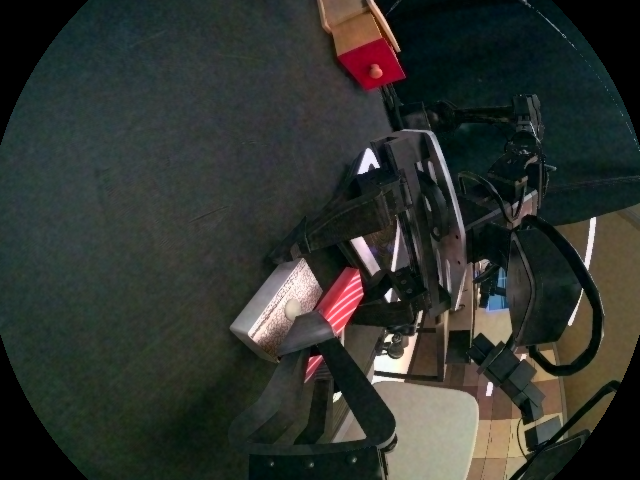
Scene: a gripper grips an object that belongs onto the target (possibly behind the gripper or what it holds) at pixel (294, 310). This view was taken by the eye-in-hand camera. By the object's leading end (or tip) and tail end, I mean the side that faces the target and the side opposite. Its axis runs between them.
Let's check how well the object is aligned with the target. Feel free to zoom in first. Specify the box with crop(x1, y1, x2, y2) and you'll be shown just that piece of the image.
crop(230, 240, 410, 420)
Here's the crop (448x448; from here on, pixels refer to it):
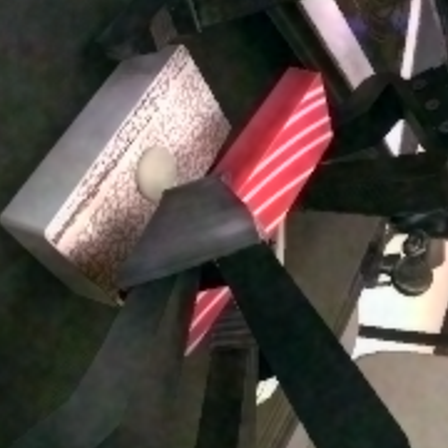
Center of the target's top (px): (160, 174)
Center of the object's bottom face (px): (228, 198)
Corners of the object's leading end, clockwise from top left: (289, 64), (305, 128), (156, 341), (115, 293)
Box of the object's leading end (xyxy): [115, 64, 305, 341]
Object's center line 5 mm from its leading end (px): (244, 204)
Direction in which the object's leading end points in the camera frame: [-0.81, -0.10, 0.58]
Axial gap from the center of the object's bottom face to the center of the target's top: 22.0 mm
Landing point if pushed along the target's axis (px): (161, 190)
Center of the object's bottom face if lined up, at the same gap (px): (227, 181)

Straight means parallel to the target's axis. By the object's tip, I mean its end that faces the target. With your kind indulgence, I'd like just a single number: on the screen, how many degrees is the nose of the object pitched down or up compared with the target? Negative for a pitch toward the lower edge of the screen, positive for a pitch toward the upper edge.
+12°

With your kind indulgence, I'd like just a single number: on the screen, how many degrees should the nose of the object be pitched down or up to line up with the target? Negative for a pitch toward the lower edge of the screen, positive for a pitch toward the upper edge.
-12°
